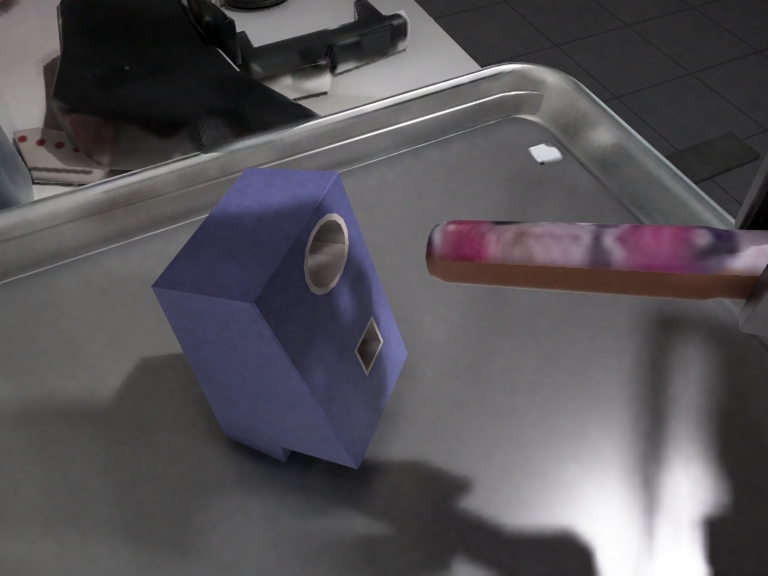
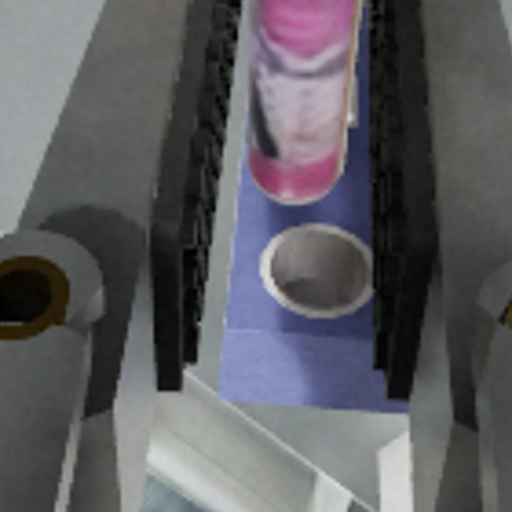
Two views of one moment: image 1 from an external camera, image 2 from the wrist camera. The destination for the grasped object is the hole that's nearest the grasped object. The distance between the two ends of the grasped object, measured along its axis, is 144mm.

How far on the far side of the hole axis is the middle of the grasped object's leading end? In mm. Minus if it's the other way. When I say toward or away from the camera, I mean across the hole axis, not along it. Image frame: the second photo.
2
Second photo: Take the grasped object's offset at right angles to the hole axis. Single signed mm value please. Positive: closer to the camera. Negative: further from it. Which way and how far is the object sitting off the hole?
-2
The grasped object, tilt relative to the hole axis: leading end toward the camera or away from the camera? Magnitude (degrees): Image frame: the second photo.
away, 1°
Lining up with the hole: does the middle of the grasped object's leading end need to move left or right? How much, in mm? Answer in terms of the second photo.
right, 8 mm
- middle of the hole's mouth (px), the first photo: [327, 253]
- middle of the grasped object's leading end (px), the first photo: [433, 250]
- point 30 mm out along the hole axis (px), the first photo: [439, 266]
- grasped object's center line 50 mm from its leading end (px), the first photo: [661, 261]
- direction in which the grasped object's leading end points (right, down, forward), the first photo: [-0.91, -0.07, 0.41]
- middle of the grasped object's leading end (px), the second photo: [294, 176]
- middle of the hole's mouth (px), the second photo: [319, 269]
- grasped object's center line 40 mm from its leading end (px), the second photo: [303, 27]
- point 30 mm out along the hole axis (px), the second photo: [338, 179]
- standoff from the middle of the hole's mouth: 26 mm
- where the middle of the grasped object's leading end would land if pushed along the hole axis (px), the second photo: [281, 253]
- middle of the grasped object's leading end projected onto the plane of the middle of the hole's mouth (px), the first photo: [342, 241]
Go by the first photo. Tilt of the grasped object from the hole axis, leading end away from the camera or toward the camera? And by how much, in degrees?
toward, 2°
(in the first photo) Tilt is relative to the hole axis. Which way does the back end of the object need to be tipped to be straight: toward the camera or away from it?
The back end needs to be tipped toward the camera.
